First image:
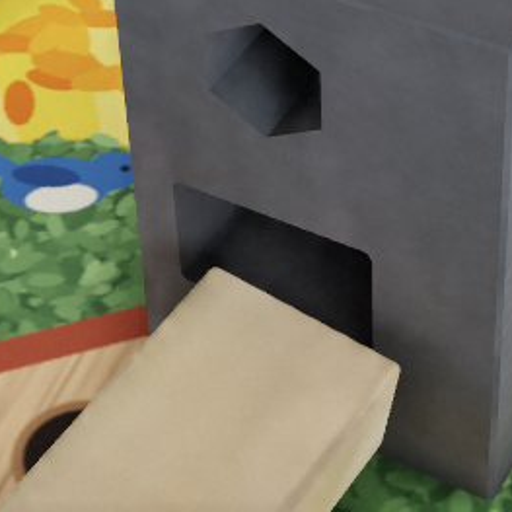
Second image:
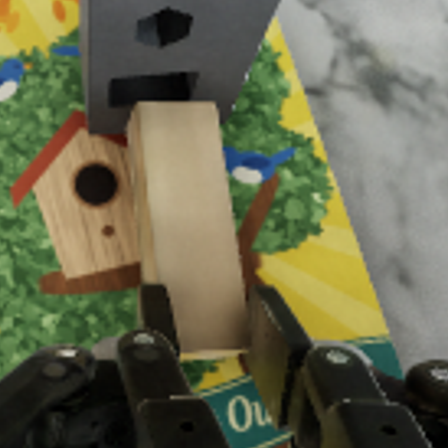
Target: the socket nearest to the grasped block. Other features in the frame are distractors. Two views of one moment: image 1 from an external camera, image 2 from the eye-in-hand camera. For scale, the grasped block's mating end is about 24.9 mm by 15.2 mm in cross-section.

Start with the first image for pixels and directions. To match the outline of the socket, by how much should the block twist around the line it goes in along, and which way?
Anticlockwise, 9°.
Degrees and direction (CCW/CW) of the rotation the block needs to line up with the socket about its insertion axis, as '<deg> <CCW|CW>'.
9 CCW
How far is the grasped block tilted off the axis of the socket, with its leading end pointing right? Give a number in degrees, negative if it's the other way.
1
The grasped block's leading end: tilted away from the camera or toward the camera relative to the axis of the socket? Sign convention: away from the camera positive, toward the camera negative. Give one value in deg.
1
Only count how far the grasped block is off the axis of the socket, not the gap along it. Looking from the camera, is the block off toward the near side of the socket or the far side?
Far side
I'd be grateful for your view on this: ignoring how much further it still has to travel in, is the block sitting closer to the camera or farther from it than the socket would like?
farther
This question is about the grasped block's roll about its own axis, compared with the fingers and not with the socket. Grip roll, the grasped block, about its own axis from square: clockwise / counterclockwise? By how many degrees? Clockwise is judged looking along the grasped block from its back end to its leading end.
clockwise, 9°
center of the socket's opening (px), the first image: [272, 266]
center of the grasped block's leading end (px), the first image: [298, 352]
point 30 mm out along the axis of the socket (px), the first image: [133, 442]
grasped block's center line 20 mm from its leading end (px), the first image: [207, 467]
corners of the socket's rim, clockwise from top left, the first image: [172, 180], [372, 254], [372, 353], [181, 277]
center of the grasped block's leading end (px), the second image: [169, 114]
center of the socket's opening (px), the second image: [152, 89]
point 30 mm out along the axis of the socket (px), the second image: [165, 184]
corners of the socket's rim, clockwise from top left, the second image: [109, 78], [200, 70], [190, 100], [108, 107]
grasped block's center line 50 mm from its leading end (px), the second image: [191, 270]
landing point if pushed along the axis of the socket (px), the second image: [167, 101]
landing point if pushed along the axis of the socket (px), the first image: [317, 328]
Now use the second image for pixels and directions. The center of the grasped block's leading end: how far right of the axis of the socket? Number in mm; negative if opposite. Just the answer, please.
4
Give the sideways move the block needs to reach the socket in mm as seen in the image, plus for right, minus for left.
-4 mm
